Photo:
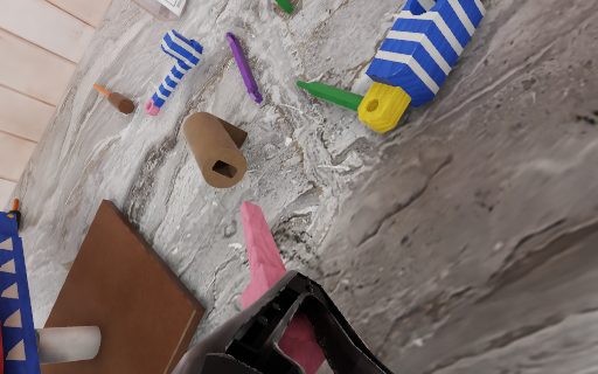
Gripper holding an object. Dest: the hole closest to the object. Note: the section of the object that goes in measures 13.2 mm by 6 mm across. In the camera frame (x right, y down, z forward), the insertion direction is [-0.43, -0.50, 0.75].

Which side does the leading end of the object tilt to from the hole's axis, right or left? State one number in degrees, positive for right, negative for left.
7
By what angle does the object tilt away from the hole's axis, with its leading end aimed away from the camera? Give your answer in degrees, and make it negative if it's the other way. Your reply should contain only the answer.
10
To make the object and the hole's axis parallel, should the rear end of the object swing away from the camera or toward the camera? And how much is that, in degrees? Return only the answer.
10° away
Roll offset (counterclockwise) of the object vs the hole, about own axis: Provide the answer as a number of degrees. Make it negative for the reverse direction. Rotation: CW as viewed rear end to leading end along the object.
5
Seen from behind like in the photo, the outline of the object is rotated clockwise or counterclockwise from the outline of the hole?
counterclockwise
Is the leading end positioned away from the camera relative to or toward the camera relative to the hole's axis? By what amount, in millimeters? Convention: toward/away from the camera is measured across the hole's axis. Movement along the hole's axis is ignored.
7.1 mm away
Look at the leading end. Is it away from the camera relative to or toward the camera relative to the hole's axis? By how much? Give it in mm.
7.1 mm away
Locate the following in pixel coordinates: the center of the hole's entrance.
[225, 169]
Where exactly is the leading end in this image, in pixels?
[250, 207]
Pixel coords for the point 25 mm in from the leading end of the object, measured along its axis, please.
[258, 234]
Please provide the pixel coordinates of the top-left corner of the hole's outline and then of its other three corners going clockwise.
[217, 159], [238, 169], [232, 179], [211, 169]
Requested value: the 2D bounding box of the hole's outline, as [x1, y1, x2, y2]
[211, 159, 238, 179]
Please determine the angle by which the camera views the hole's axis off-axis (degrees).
32
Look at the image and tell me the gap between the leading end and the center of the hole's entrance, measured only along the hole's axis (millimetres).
31.9
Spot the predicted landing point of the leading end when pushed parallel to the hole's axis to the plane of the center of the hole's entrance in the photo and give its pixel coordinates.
[232, 177]
